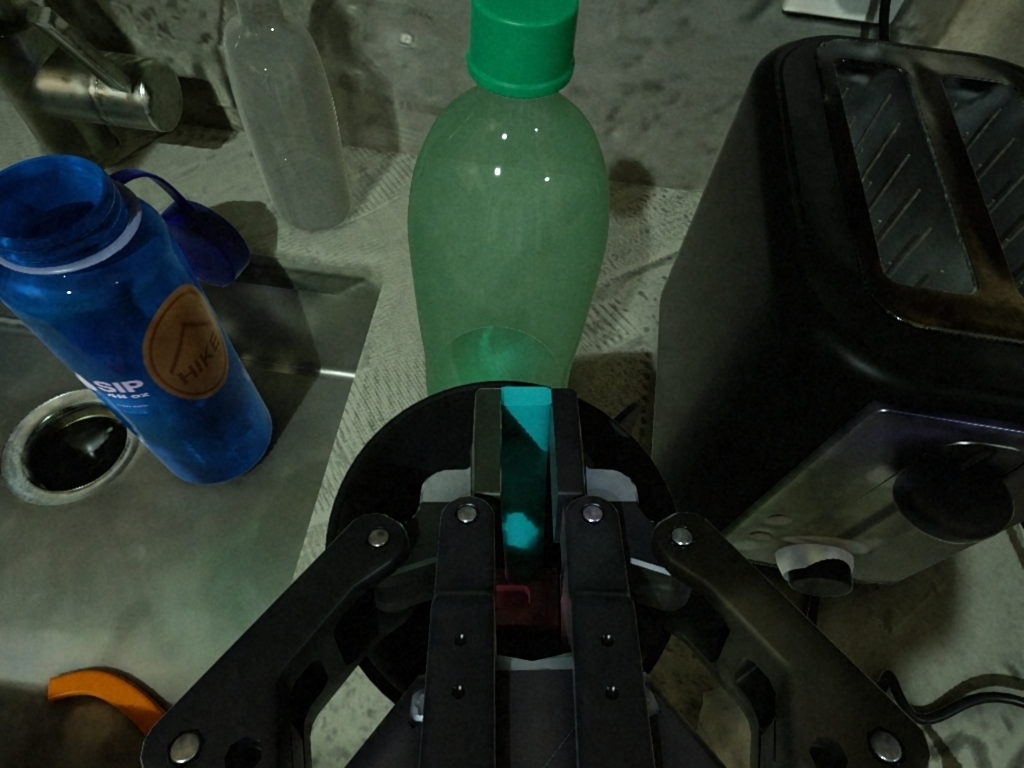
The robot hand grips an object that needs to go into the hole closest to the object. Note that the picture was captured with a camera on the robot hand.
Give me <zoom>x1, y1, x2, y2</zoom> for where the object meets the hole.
<zoom>470, 490, 590, 610</zoom>
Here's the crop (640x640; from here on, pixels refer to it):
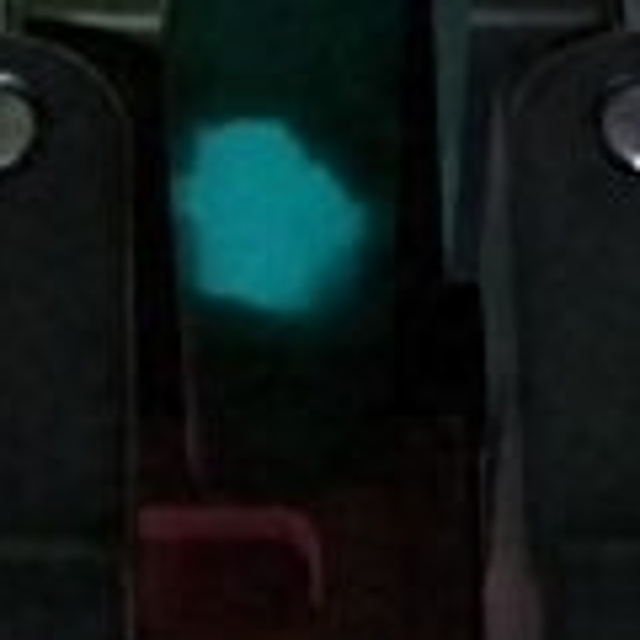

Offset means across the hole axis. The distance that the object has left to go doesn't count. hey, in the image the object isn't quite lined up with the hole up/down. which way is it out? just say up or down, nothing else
up

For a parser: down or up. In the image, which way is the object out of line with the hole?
up

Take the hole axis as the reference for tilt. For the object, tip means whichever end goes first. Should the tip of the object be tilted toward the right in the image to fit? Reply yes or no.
no

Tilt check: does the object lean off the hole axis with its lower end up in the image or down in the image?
down

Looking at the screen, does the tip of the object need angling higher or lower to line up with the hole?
Higher
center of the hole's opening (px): (215, 566)
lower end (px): (288, 443)
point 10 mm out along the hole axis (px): (220, 539)
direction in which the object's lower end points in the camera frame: [0.01, 0.63, 0.78]
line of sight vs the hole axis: 13 degrees
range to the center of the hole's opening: 30.3 cm

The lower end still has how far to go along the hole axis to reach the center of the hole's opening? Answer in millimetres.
Can't tell exactly when looking along the axis: roughly 24 to 55 mm. A side view would settle it.
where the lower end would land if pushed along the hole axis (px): (269, 531)
